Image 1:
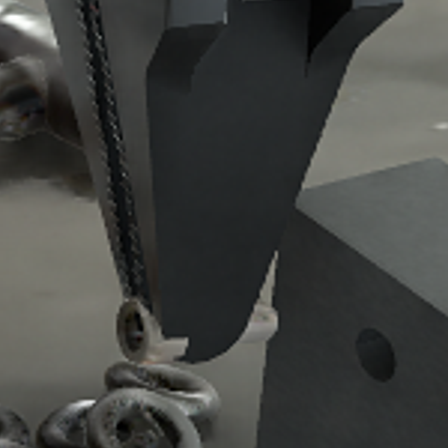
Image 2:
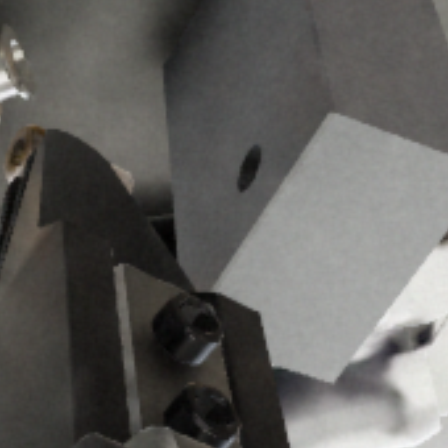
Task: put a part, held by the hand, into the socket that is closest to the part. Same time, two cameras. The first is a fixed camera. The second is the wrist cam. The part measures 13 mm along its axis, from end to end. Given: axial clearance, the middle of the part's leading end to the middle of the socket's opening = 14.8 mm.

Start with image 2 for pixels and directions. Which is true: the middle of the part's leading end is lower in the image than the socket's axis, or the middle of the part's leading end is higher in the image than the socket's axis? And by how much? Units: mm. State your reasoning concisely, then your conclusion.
Leading end at [126, 191], socket at [249, 167]
Gap along the axis ≈ 14.8 mm
Pushed straight in, it lands at [249, 233]
Its miss has a component of 61.9 px down in the image
Scale that way ≈ 9.07 px/mm
Offset = 61.9 / 9.07 = 6.8 mm
So: lower, 6.8 mm
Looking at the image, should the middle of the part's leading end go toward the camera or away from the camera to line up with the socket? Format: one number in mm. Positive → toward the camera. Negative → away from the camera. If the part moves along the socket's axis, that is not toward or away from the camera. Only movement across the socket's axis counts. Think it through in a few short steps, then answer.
Image 2: leading end at [126, 191], socket at [249, 167]
Image 1: leading end at [269, 320], socket at [375, 354]
Let g be the gap along the axis, d the offset away from image 2's camera, and s the offset downward in image 2
s ≈ 6.8 mm
In image 2 it looks 11.5 mm out along the axis: 0.93 g + 0.36 d - 0.01 s = 11.5
In image 1 it looks -5.7 mm across the axis (down is positive): 1.0 d + 0.06 s = -5.7
Solving: g = 14.8 mm, d = -6.1 mm
So: -6.1
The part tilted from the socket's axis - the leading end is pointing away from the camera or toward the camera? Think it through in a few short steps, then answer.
Leading end at [126, 191]
10 mm back along its center line: [46, 162]
If it were straight, that would be at [40, 161]
The difference has a component of 4.2 px toward the camera
At about 2.31 px/mm, that's 4.2 / 2.31 = 1.8 mm
Its back end leans asin(1.8 / 10) = 10° that way, so its leading end points away from the camera
So: away
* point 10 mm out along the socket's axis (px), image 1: [290, 382]
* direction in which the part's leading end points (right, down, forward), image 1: [0.77, -0.05, 0.63]
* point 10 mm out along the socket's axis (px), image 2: [170, 139]
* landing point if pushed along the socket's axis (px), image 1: [400, 281]
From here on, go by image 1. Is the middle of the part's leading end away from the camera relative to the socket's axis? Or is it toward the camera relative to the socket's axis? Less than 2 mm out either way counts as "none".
toward
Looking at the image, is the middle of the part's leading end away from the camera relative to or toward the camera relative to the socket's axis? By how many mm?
toward, 7.1 mm
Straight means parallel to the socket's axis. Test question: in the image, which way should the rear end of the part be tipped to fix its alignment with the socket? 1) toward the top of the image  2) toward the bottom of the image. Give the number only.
2
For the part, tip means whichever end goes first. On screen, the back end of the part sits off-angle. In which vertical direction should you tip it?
Down
